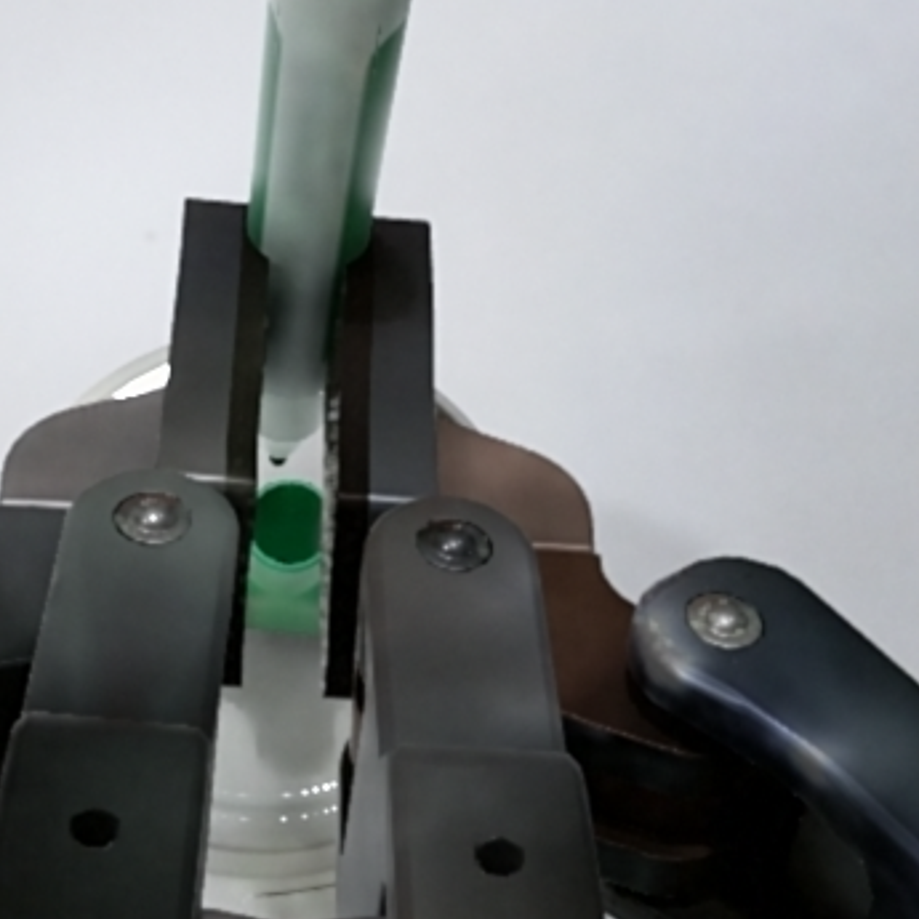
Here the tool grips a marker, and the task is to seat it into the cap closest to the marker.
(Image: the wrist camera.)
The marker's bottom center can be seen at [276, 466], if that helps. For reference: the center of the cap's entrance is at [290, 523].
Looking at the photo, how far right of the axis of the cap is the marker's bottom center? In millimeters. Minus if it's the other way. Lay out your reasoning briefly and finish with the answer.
Bottom at [276, 466], cap at [290, 523]
Gap along the axis ≈ 27.3 mm
Pushed straight in, it lands at [269, 523]
Its miss has a component of 20.8 px left
Scale that way ≈ 8.86 px/mm
Offset = 20.8 / 8.86 = 2.3 mm
Answer: -2.3

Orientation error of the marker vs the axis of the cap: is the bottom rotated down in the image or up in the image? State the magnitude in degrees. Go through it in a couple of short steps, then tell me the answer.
Bottom at [276, 466]
50 mm back along its center line: [311, 204]
If it were straight, that would be at [296, 320]
The difference has a component of 120.9 px up in the image
At about 11.66 px/mm, that's 120.9 / 11.66 = 10.4 mm
Its rear end leans asin(10.4 / 50) = 12° that way, so its bottom points down in the image
Answer: Down, 12 degrees

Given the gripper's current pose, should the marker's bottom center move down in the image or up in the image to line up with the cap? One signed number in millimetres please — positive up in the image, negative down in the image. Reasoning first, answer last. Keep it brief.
Bottom at [276, 466], cap at [290, 523]
Gap along the axis ≈ 27.3 mm
Pushed straight in, it lands at [269, 523]
Its miss has a component of 0.5 px down in the image
Scale that way ≈ 8.71 px/mm
Offset = 0.5 / 8.71 = 0.1 mm
Answer: 0.1

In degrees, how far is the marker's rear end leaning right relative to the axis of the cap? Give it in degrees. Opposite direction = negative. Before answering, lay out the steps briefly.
Bottom at [276, 466]
50 mm back along its center line: [311, 204]
If it were straight, that would be at [296, 320]
The difference has a component of 15.6 px right
At about 12.3 px/mm, that's 15.6 / 12.3 = 1.3 mm
Its rear end leans asin(1.3 / 50) = 1° that way, so its bottom points left
Answer: 1
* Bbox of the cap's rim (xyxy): [248, 483, 331, 564]
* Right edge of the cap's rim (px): [331, 524]
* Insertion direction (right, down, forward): [-0.05, 0.31, 0.95]
